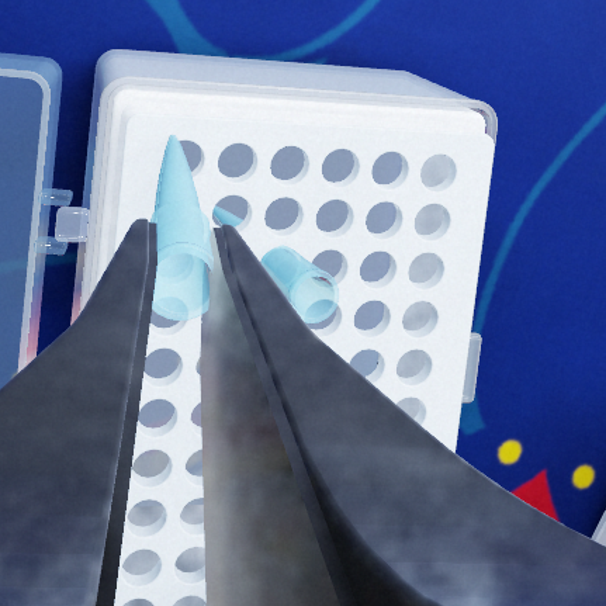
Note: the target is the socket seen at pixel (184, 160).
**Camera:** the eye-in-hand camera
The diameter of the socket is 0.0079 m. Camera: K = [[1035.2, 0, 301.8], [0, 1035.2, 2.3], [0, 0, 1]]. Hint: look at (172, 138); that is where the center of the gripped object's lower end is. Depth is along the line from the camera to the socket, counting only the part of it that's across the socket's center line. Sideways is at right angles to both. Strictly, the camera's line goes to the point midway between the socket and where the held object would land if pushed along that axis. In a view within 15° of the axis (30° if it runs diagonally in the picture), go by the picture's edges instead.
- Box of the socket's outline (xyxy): [163, 140, 204, 180]
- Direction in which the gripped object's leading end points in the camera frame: [-0.14, -0.12, 0.98]
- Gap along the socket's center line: 1.6 mm
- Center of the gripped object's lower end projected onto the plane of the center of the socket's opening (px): (171, 136)
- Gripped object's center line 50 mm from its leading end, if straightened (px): (213, 218)

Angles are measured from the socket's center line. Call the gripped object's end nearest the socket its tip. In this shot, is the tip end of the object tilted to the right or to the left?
It's tilted to the right.

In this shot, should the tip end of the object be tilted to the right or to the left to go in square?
It should be tilted to the left.

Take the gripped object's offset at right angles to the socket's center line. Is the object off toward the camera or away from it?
toward

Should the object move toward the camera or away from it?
away
